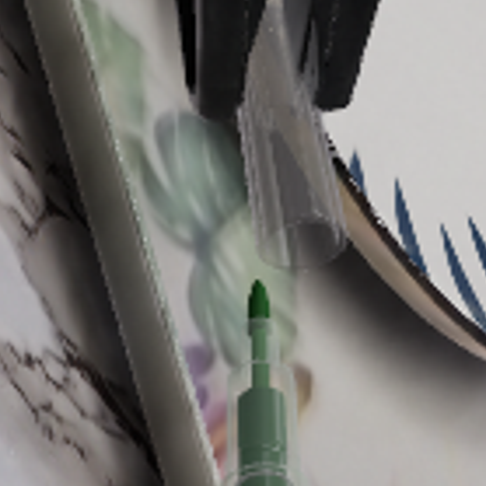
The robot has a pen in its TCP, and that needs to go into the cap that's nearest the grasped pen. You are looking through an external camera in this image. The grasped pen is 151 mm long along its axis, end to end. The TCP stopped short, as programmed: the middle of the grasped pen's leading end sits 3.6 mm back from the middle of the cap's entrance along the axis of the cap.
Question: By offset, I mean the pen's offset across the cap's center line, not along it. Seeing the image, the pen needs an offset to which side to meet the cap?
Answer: The right

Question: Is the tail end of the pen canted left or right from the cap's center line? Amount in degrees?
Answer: left, 6 degrees

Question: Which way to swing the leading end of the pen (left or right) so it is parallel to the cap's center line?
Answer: left

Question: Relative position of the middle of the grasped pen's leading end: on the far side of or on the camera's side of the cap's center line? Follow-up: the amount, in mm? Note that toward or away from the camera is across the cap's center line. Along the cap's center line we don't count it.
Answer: far side, 0.4 mm

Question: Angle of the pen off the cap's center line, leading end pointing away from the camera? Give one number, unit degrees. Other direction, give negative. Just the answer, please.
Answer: +1
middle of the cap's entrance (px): [302, 244]
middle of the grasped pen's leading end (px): [257, 280]
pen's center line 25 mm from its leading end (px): [263, 470]
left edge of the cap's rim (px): [265, 250]
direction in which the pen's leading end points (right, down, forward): [-0.14, -0.75, 0.65]
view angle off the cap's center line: 55 degrees
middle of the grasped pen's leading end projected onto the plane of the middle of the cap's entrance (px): [253, 254]
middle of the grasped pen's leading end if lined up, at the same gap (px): [306, 269]
